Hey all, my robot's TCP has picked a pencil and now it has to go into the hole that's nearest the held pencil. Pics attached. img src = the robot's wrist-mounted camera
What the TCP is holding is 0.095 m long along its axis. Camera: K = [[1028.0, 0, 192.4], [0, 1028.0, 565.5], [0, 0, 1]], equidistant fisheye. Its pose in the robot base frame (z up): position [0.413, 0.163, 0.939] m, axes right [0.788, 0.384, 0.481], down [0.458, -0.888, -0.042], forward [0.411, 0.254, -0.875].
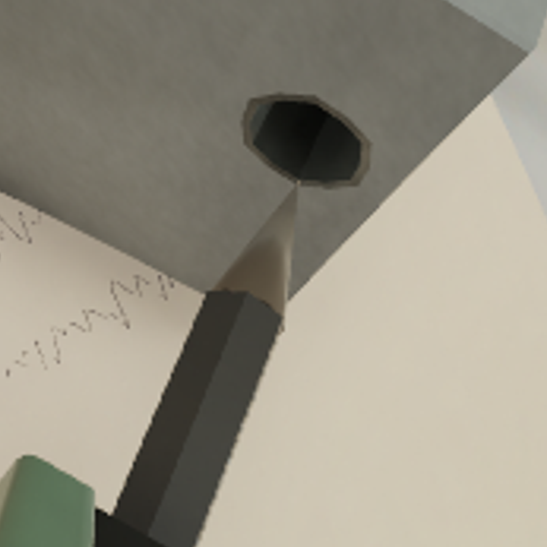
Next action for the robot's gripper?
Swing the pencil's rear end 3° away from the camera, pivoting on its leading end. Shift the pencil 1.6 mm toward the camera. Then slide it straight in.
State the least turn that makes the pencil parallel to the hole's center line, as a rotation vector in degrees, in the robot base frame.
[4, 0, -1]
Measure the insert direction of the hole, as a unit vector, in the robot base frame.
[0.00, 1.00, 0.00]
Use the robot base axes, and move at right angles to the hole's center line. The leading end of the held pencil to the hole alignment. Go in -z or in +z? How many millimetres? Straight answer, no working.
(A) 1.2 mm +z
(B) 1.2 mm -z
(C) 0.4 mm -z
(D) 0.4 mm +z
A
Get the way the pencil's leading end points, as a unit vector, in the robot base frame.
[-0.01, 1.00, -0.07]
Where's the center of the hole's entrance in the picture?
(305, 142)
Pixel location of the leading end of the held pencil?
(298, 181)
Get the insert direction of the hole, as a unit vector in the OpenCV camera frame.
[0.38, -0.89, 0.25]
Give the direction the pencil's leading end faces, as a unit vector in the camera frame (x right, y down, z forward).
[0.34, -0.89, 0.31]
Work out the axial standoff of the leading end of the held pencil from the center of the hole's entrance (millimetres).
3.0 mm
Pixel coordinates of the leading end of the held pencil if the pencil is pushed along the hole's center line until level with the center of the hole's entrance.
(310, 157)
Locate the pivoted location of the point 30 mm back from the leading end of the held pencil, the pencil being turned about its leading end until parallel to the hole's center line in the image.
(159, 481)
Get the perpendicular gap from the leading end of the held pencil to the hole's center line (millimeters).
1.8 mm
